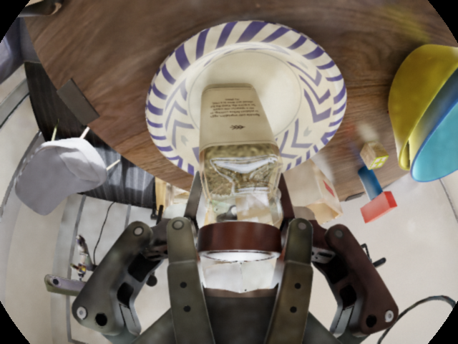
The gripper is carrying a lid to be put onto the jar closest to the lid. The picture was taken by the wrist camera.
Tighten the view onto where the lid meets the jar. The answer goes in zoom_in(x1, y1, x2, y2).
zoom_in(150, 140, 320, 310)
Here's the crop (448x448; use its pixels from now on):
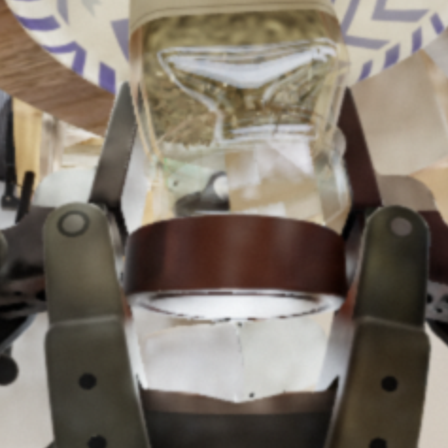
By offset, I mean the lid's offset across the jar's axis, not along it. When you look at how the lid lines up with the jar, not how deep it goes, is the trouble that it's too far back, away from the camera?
Yes
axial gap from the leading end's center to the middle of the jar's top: 3.7 mm
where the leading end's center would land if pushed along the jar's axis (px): (233, 231)
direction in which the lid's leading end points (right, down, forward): [0.04, -0.82, 0.57]
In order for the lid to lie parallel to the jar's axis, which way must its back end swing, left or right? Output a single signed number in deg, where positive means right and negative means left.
7
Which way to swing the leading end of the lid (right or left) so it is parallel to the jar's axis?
left
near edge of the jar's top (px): (250, 182)
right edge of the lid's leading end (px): (343, 245)
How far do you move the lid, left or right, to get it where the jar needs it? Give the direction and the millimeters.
4.1 mm right
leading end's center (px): (235, 248)
